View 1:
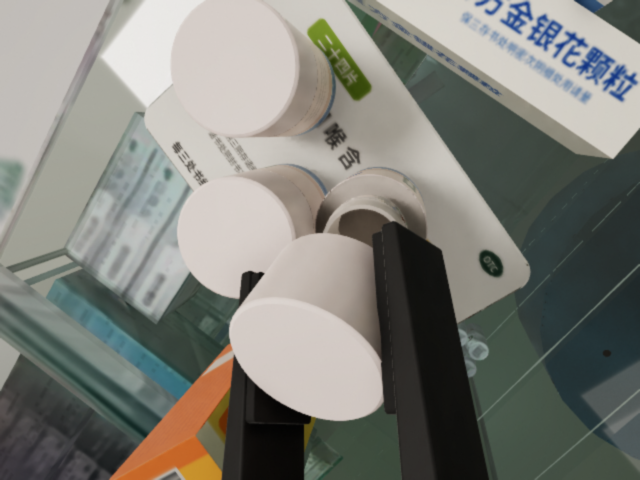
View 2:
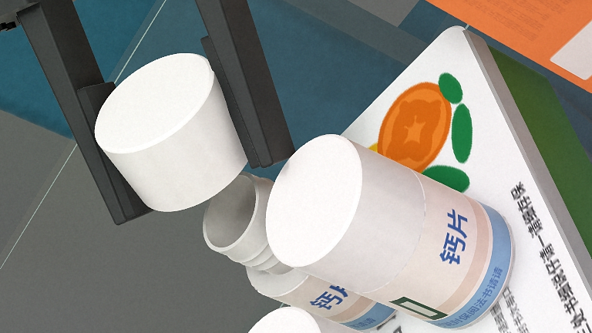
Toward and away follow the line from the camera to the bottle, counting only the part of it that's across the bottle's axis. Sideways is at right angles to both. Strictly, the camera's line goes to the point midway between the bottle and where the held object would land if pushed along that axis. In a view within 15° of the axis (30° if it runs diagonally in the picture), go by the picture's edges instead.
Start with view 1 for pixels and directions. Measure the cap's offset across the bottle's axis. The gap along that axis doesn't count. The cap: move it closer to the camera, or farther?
Closer

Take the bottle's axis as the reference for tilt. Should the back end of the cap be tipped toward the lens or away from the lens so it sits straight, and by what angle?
Toward the lens, 24.7°

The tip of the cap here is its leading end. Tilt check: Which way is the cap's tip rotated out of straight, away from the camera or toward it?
The tip is rotated 24.7° toward the camera.

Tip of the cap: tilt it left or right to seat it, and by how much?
Left by 2.2°

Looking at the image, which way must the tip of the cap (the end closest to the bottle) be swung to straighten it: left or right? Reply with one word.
left

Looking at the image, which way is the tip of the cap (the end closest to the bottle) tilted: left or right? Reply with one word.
right
